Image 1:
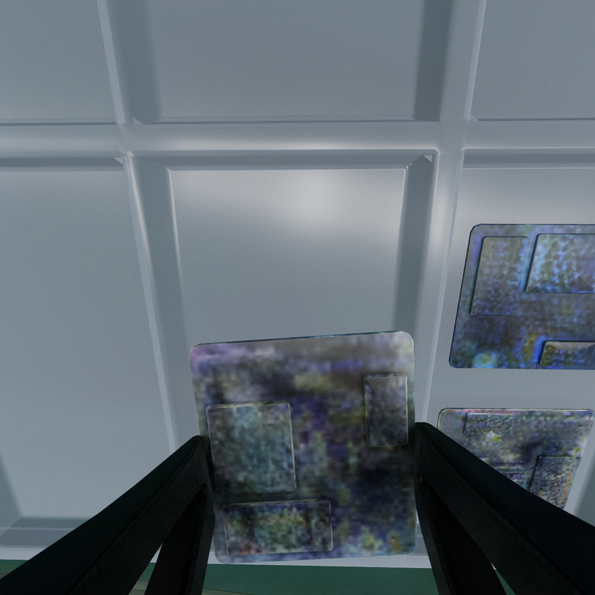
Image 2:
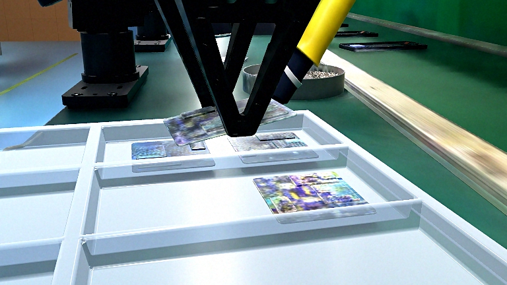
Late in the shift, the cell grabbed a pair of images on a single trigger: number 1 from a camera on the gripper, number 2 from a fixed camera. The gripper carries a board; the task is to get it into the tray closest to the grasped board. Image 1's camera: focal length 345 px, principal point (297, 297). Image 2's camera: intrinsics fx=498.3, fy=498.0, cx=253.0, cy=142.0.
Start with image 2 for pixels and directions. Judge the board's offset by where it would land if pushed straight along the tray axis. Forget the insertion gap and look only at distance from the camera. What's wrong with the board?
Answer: Too far from the camera.

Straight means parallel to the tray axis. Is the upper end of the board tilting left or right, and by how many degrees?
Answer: Left, 10 degrees

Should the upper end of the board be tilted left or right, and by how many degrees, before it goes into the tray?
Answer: Right, 10 degrees

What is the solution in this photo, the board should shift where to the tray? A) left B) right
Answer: B

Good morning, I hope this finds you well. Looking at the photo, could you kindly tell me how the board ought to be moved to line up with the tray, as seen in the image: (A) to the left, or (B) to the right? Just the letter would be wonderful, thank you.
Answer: B

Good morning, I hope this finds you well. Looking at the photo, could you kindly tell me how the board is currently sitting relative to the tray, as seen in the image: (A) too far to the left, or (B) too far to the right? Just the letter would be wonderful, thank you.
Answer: A
